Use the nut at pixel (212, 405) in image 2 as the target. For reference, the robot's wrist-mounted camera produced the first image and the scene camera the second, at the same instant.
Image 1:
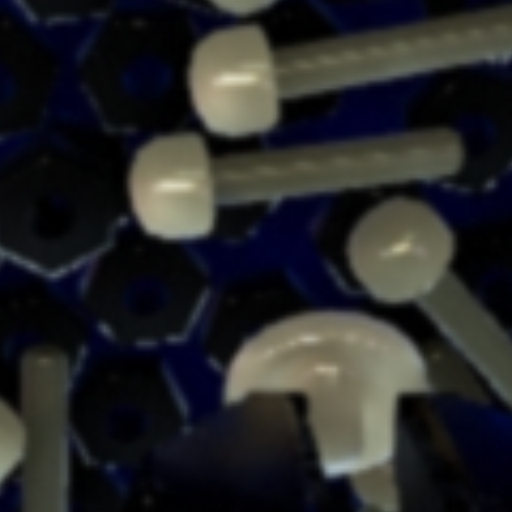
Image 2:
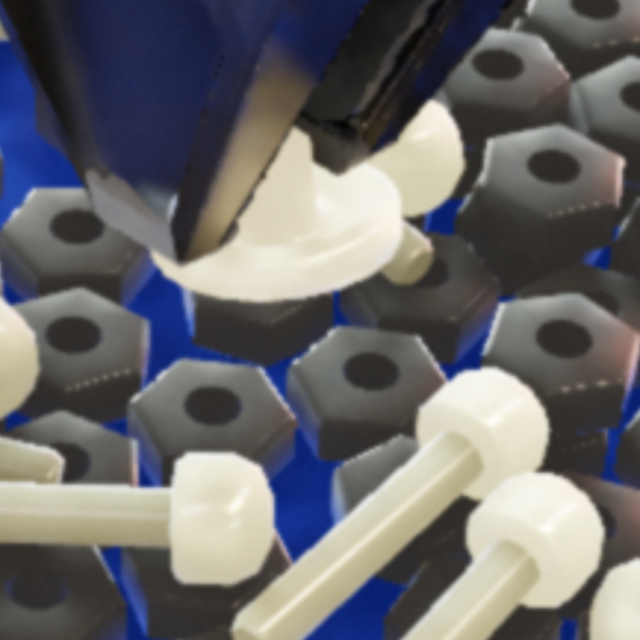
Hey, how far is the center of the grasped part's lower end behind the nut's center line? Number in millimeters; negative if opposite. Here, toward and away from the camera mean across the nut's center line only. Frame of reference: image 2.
-5
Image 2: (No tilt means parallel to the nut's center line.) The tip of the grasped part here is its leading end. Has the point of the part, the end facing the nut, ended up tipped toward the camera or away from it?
Toward the camera
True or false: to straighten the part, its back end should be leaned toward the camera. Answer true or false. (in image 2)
true
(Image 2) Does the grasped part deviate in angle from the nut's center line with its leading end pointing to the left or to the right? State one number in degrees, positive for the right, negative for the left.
8
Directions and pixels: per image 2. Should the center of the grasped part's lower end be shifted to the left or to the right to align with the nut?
left
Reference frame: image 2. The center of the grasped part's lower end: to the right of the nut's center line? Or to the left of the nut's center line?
right
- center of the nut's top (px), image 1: (266, 342)
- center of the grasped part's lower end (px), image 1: (325, 386)
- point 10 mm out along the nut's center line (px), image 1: (282, 419)
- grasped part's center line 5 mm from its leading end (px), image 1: (330, 447)
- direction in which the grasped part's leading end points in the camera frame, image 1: [0.01, -0.71, 0.70]
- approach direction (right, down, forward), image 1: [-0.04, -0.53, 0.85]
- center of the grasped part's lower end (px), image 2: (277, 239)
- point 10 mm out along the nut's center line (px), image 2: (221, 254)
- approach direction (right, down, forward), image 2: [-0.10, 0.69, 0.72]
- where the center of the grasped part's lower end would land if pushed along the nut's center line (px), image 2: (259, 473)
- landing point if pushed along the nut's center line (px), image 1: (295, 272)
